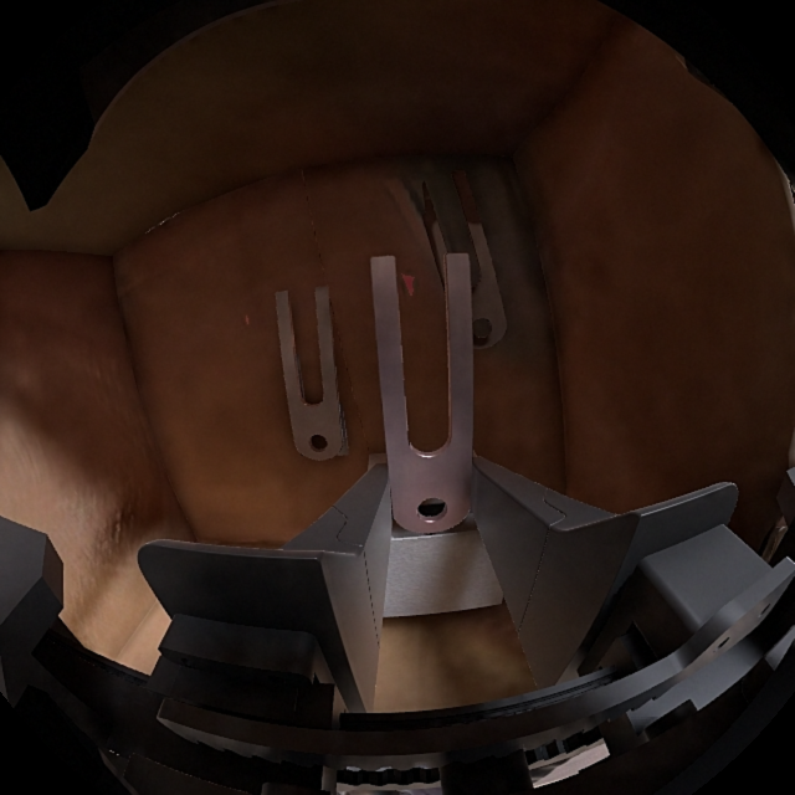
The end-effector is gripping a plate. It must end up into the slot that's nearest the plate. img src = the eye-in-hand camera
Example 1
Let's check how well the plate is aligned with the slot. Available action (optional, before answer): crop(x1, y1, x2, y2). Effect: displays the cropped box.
crop(230, 240, 640, 650)
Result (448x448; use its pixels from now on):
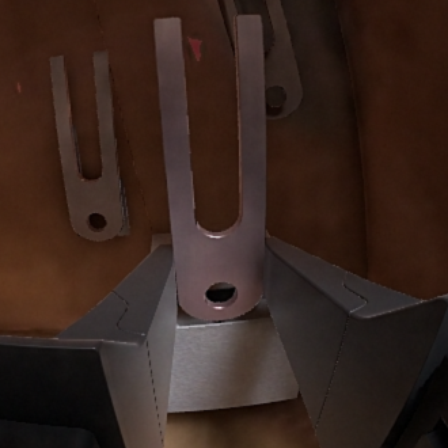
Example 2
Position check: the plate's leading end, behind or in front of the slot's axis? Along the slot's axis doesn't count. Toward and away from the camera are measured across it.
in front
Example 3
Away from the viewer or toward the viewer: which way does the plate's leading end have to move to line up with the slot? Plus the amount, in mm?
13.4 mm away
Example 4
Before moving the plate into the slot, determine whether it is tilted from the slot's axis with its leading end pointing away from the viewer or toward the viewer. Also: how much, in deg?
0.6° away
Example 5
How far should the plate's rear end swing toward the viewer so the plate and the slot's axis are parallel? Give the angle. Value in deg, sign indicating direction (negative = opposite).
-0.6
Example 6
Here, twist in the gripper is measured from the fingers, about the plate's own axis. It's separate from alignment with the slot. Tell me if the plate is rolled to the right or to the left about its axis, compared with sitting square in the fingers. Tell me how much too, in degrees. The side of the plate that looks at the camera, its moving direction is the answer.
0.3° right
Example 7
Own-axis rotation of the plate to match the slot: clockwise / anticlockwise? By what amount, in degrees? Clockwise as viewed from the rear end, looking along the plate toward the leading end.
1.4° clockwise
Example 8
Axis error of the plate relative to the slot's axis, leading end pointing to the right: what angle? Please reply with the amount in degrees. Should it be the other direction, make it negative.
-0.6
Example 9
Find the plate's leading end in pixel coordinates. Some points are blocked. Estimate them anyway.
(220, 318)
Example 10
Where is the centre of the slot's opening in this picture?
(214, 296)
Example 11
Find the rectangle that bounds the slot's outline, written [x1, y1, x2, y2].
[169, 285, 260, 306]
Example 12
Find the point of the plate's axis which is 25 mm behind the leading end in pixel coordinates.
(219, 249)
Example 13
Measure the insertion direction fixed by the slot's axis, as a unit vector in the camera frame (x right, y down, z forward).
[0.08, 0.96, 0.28]
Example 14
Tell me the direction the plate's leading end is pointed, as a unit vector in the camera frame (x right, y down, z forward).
[0.07, 0.95, 0.29]
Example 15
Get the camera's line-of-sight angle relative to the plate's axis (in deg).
50.4
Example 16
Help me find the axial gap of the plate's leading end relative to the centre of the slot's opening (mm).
0.9
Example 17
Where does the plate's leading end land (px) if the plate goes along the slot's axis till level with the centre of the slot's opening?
(221, 320)
